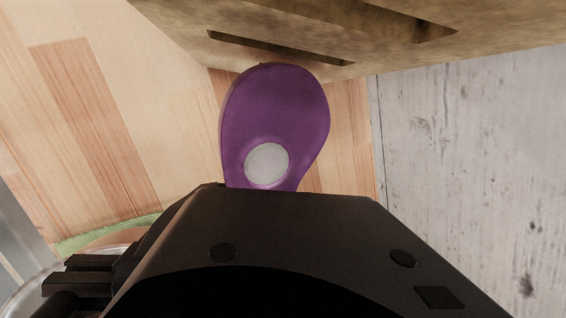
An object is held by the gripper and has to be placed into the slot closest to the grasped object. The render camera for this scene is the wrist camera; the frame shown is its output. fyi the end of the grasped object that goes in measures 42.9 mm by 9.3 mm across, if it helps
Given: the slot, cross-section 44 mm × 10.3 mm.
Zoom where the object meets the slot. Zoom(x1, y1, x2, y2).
zoom(120, 0, 430, 310)
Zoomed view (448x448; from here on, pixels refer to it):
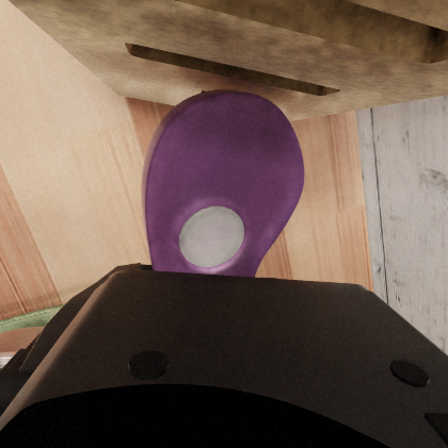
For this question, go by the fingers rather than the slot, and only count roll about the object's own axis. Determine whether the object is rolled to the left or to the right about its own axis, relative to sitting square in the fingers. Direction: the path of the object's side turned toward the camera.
Right
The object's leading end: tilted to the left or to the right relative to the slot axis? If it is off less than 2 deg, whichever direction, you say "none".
Left
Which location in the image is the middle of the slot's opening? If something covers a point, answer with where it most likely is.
(236, 73)
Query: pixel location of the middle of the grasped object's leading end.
(235, 89)
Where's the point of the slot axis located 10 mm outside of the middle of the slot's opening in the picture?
(229, 122)
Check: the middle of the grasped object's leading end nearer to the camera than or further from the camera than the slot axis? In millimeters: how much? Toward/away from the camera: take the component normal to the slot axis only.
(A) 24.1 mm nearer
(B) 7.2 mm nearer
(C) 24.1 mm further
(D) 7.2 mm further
D
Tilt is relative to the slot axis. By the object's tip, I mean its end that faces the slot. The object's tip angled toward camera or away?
toward
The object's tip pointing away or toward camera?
toward
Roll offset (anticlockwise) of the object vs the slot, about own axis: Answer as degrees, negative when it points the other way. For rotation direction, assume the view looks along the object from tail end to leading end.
-12
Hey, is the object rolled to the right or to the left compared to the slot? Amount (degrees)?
12 deg right
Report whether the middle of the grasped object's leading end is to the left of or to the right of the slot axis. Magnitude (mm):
0.4 mm right
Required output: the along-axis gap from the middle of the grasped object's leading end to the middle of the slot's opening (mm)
2.1
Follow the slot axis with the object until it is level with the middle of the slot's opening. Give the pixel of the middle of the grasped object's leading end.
(237, 80)
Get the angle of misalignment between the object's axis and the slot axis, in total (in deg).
11
